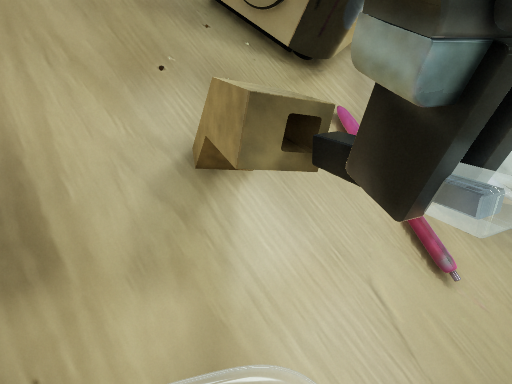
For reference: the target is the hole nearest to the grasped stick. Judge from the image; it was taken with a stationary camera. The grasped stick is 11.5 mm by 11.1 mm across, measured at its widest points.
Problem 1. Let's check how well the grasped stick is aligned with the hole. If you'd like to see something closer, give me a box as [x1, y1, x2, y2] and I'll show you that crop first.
[260, 90, 370, 200]
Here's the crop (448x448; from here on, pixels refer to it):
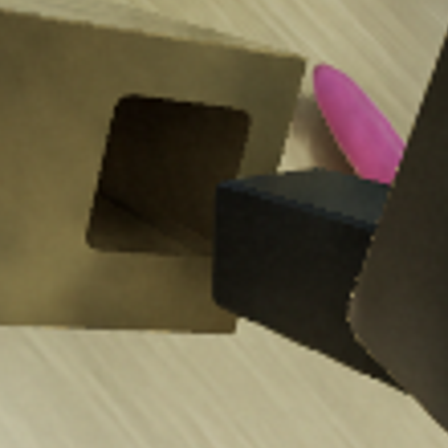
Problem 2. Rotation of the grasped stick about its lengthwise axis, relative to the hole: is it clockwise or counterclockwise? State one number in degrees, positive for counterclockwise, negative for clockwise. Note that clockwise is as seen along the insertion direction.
12.1
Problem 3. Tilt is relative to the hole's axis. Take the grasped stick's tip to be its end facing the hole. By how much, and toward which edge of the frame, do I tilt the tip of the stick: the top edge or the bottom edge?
5.0° toward the top edge
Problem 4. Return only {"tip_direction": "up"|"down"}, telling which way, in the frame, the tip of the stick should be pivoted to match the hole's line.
{"tip_direction": "up"}
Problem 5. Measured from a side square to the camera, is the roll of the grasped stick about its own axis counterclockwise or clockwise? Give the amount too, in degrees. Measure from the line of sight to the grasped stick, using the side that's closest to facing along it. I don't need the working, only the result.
counterclockwise, 23.5 deg
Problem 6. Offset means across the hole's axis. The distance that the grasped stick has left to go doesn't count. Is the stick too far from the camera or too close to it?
Too far from the camera, by 10 mm.
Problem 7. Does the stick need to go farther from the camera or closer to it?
Closer to the camera, by 10 mm.
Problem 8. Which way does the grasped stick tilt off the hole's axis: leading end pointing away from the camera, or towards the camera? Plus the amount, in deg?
away, 2.4 deg
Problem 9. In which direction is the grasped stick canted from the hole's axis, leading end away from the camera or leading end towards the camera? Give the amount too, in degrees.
away, 2.4 deg
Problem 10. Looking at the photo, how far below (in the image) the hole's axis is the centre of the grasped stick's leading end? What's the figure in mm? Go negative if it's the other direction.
1
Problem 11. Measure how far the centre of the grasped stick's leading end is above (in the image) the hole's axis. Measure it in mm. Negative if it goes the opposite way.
-1
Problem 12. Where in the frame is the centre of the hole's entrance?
(168, 179)
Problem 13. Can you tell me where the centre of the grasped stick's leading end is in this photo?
(263, 235)
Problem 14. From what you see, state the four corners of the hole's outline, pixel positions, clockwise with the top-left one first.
(116, 92), (254, 110), (216, 258), (82, 249)
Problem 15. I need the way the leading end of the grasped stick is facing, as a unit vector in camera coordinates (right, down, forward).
[-0.37, -0.33, 0.87]
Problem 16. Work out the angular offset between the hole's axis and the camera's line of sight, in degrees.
33.9 deg
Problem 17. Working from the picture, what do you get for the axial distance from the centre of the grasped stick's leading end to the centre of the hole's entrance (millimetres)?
3 mm
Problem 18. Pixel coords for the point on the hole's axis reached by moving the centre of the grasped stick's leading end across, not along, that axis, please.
(184, 187)
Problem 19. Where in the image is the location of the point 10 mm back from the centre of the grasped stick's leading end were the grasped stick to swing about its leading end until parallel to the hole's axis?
(333, 271)
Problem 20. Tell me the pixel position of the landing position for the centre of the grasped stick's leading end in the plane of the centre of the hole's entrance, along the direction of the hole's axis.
(247, 226)
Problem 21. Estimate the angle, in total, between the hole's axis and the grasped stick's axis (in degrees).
5.5 deg
